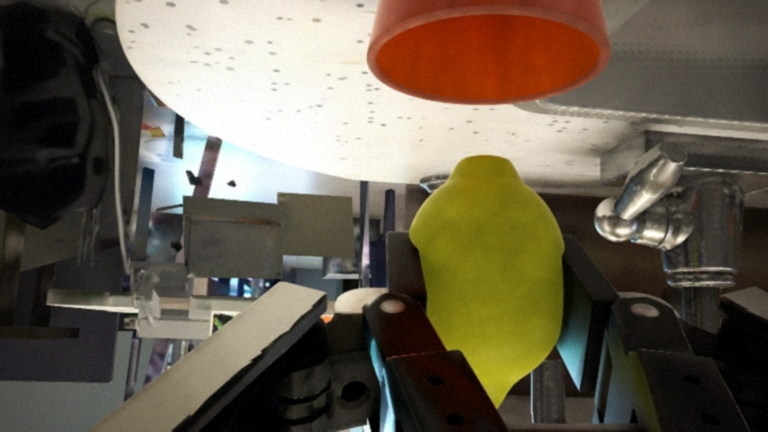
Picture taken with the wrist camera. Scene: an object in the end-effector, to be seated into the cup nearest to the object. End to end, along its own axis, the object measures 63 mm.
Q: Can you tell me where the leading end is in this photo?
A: (484, 156)
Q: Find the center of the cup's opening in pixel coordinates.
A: (485, 66)
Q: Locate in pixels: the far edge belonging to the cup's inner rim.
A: (485, 103)
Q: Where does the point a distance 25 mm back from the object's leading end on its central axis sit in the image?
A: (484, 256)
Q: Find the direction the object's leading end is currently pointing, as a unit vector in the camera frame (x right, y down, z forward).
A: [0.03, -0.98, 0.17]
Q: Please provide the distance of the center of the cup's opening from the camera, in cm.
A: 17.0 cm
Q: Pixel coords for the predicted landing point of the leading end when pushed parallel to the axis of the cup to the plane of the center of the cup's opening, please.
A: (485, 78)
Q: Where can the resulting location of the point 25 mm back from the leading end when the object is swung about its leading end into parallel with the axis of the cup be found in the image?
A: (483, 256)
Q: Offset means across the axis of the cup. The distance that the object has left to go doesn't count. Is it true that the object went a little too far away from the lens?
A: Yes
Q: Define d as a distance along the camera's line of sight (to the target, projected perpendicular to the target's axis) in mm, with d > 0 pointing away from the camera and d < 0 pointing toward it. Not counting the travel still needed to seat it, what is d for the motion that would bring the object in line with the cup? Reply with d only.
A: -7.6
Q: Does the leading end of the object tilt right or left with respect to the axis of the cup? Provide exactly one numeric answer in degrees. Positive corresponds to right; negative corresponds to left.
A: -1
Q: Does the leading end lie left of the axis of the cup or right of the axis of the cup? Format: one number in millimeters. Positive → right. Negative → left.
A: 0.0
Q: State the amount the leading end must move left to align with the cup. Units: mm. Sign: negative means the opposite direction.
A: 0.0
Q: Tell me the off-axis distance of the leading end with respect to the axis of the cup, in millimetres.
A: 7.6
